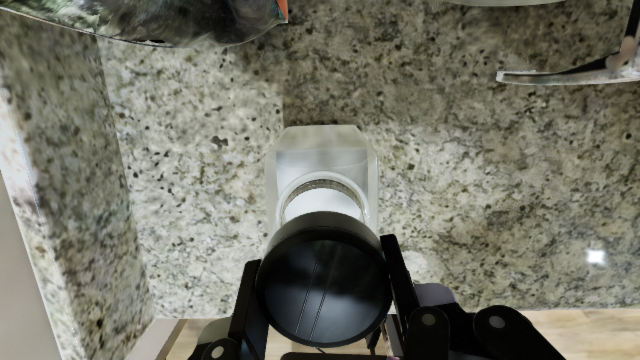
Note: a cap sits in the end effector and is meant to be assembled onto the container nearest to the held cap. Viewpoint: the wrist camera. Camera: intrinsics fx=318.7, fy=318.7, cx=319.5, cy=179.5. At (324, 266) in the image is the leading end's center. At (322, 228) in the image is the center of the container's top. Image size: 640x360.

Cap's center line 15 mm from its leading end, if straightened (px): (325, 287)
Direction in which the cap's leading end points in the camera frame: [0.02, -0.29, 0.96]
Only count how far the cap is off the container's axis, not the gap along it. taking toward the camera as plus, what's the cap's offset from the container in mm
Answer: -3.5 mm
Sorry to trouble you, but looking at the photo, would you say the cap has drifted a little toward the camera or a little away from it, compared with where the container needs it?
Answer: away
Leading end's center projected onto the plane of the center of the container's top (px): (324, 234)
